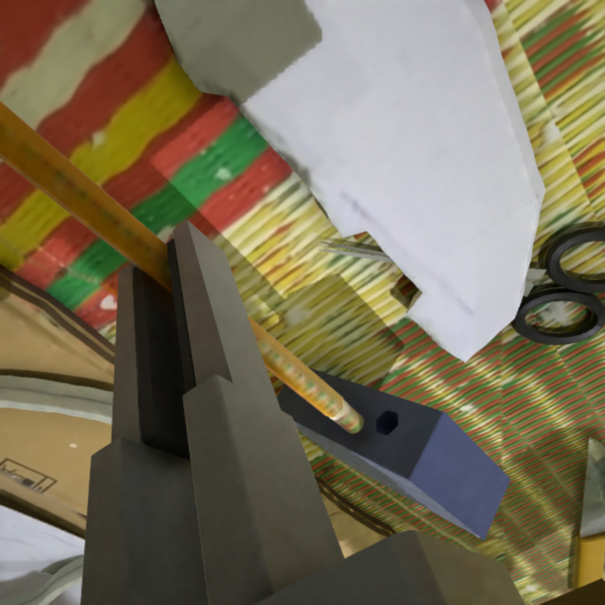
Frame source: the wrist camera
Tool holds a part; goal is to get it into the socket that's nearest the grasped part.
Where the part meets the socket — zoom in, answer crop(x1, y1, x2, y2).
crop(280, 380, 400, 500)
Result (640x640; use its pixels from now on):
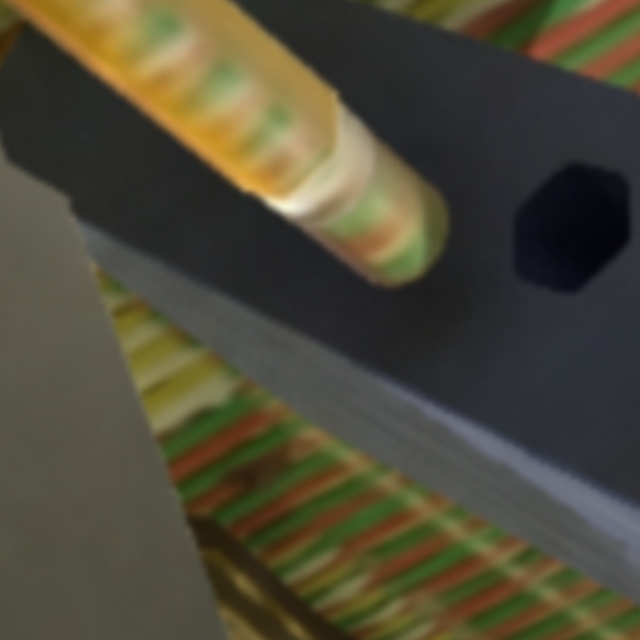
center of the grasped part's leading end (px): (408, 240)
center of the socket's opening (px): (571, 226)
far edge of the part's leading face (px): (376, 211)
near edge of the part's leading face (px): (441, 269)
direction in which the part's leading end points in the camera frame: [0.58, 0.57, 0.58]
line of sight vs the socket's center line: 43.2°
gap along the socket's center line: 3.5 mm
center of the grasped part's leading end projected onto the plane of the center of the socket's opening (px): (440, 266)
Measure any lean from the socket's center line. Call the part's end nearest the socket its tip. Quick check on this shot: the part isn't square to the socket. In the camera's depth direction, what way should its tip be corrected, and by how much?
Toward the camera, 5.8°
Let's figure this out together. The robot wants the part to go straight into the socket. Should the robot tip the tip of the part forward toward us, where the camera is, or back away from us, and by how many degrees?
Forward toward us, 5.8 degrees.
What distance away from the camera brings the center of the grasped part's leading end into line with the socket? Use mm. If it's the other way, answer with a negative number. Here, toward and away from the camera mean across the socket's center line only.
-6.4
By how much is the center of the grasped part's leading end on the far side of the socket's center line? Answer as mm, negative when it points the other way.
6.4
